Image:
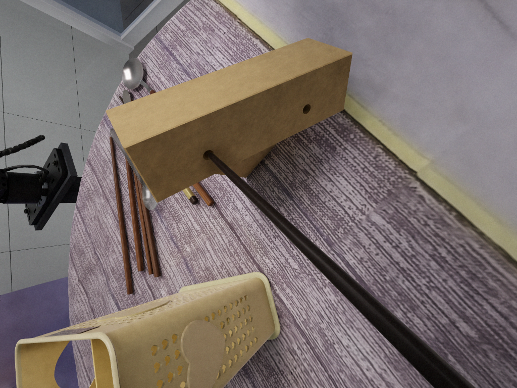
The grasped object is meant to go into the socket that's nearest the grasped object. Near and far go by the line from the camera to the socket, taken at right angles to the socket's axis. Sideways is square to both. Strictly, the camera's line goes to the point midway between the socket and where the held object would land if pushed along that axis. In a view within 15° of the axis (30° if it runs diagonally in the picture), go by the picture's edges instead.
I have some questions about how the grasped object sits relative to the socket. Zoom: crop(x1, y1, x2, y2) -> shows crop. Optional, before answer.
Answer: crop(180, 110, 280, 210)
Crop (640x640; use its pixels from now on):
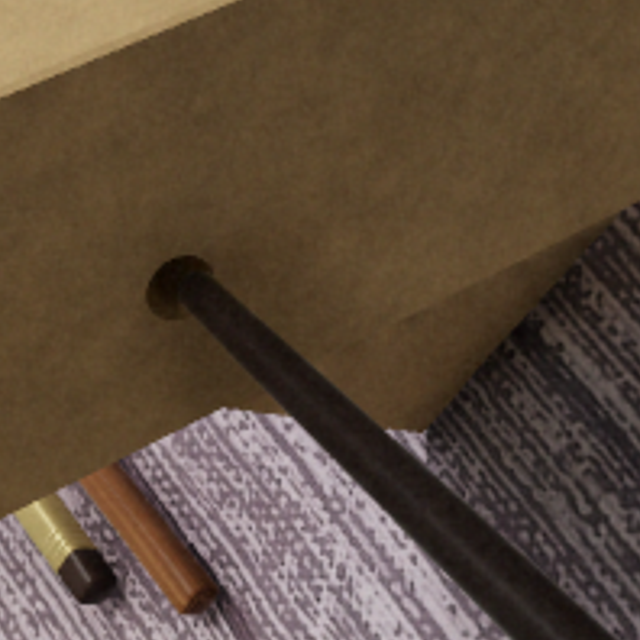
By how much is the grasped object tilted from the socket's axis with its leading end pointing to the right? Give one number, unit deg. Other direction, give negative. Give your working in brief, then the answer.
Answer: Leading end at (191, 285)
50 mm back along its center line: (538, 616)
If it were straight, that would be at (502, 639)
The difference has a component of 42.6 px to the right
At about 14.26 px/mm, that's 42.6 / 14.26 = 3.0 mm
Its tail end leans asin(3.0 / 50) = 3° that way, so its leading end points to the left
=> -3
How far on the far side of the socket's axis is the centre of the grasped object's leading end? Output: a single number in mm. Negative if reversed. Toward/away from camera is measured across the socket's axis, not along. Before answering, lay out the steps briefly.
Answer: Leading end at (191, 285), socket at (181, 288)
Gap along the axis ≈ 1.3 mm
Pushed straight in, it lands at (185, 278)
Its miss has a component of 4.9 px nearer to the camera
Scale that way ≈ 8.96 px/mm
Offset = 4.9 / 8.96 = 0.5 mm
=> -0.5
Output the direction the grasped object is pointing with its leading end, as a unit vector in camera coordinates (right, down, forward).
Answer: [-0.60, -0.55, 0.58]
